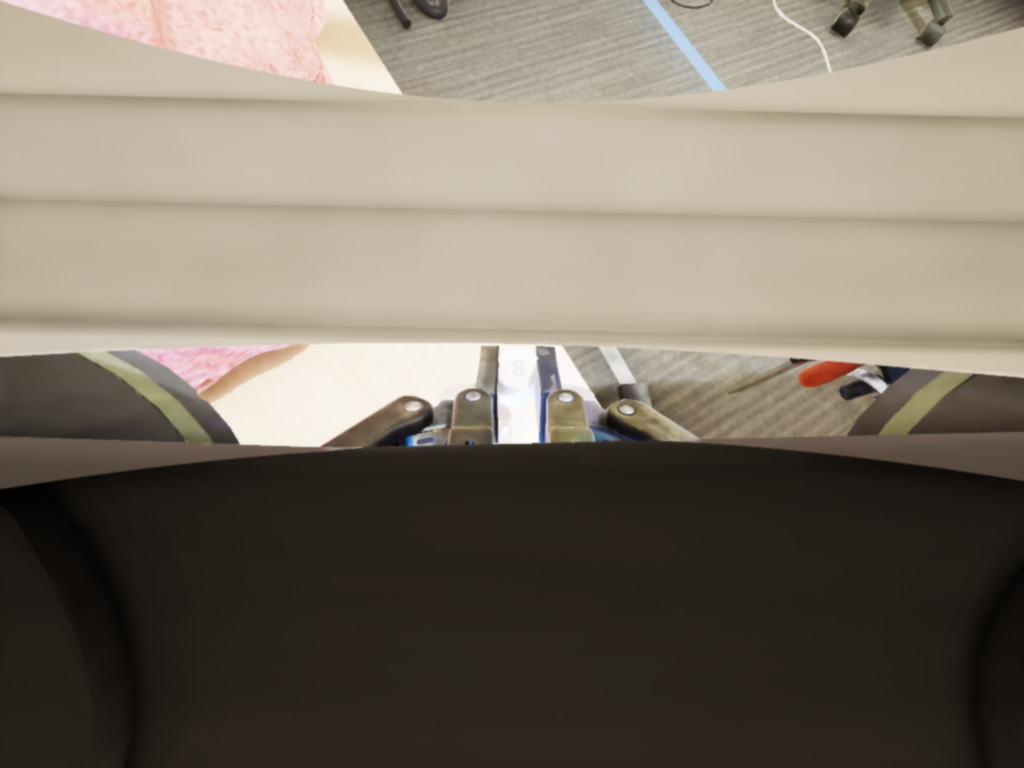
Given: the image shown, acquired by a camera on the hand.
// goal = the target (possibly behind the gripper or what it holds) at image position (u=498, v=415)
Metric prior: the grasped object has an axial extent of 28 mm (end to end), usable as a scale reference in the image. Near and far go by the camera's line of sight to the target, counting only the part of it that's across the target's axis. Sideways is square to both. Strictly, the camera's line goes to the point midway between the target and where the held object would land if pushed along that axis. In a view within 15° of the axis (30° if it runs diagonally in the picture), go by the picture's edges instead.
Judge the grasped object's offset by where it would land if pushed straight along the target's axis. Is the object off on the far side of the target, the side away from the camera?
No
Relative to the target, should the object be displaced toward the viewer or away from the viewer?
Away from the viewer
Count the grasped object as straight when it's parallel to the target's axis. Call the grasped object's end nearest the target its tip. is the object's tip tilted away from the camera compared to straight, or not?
yes
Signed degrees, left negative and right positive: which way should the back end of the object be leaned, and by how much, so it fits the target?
+6°
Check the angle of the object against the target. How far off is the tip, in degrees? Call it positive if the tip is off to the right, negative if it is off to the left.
+6°
